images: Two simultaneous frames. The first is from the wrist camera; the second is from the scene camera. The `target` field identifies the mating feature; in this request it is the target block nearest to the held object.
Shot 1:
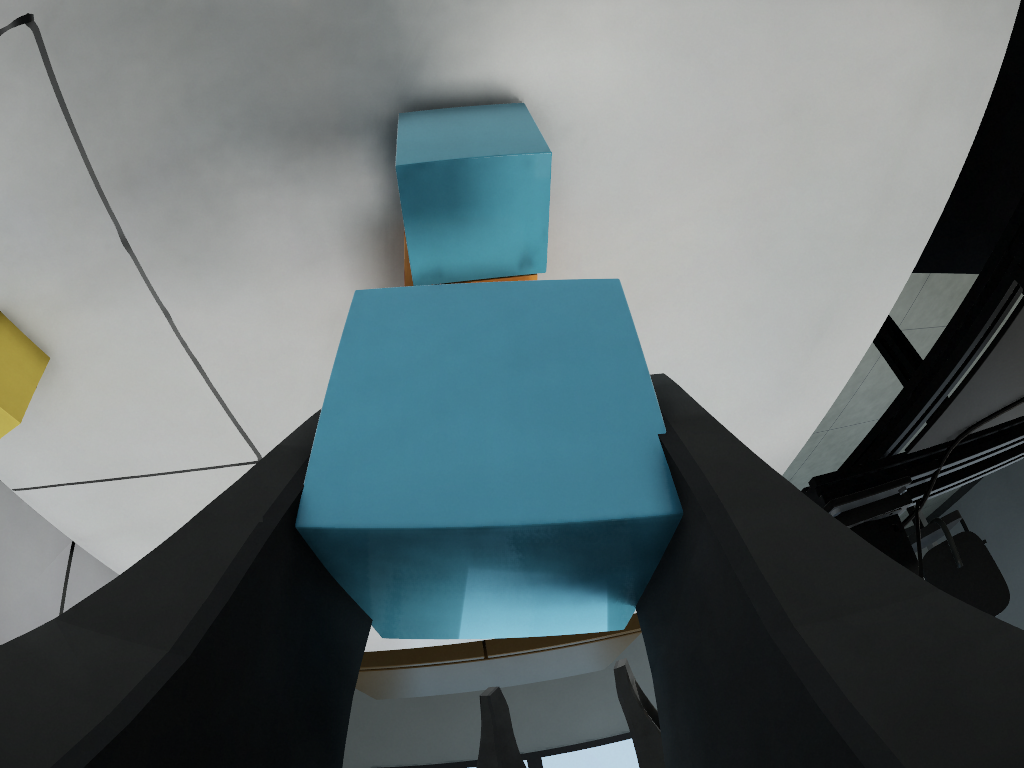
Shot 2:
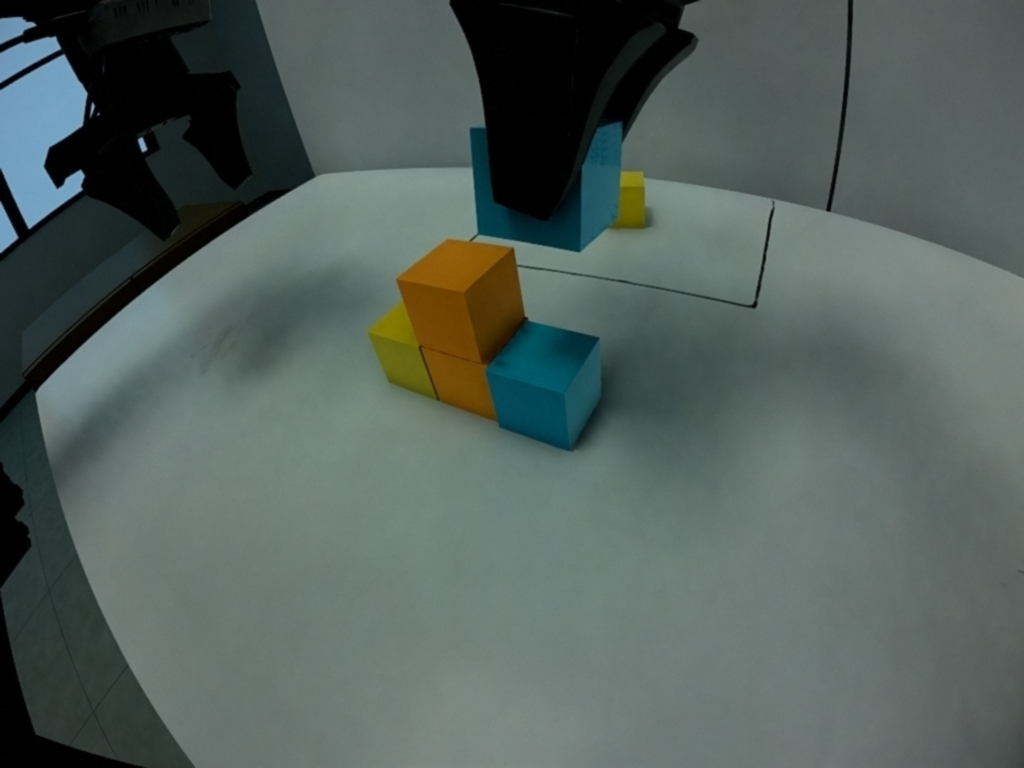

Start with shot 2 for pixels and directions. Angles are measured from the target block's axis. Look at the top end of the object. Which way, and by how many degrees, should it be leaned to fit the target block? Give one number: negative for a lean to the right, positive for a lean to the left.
+6°
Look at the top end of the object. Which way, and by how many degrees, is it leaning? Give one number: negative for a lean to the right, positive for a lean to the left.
-6°
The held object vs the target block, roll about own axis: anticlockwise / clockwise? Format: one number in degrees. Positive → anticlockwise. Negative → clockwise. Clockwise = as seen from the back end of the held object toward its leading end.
1
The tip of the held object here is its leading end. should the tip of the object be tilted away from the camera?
yes
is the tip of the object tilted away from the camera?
no
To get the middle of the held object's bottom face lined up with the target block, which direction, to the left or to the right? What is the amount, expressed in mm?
9.7 mm left
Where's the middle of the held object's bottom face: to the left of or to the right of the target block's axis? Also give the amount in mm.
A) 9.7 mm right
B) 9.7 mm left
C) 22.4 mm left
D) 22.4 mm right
A
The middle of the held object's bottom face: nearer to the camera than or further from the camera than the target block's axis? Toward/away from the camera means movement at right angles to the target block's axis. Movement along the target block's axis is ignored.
nearer
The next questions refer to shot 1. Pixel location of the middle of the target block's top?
[477, 222]
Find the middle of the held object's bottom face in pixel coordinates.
[492, 375]
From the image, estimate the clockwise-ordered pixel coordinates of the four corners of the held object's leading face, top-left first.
[354, 289], [619, 277], [595, 440], [399, 448]
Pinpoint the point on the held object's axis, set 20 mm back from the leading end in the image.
[494, 472]
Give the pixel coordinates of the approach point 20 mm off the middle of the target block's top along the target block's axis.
[486, 265]
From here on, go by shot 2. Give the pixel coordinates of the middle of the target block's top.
[543, 353]
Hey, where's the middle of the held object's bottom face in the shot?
[551, 225]
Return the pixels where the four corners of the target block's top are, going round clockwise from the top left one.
[526, 319], [600, 337], [564, 394], [483, 370]
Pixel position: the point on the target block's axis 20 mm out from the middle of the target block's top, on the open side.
[538, 318]
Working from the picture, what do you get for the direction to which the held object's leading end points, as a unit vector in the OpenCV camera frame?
[0.04, 0.77, 0.63]
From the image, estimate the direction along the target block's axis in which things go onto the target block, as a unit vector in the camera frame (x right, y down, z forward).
[0.15, 0.71, 0.68]
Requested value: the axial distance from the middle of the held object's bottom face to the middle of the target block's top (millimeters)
63.3
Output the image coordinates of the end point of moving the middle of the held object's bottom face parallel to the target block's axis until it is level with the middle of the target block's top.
[564, 352]
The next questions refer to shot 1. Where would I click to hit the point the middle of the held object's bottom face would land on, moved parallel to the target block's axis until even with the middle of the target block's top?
[460, 196]
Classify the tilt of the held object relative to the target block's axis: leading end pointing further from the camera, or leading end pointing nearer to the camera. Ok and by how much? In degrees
4° further
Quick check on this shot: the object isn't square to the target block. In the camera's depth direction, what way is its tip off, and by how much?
Away from the camera, 4°
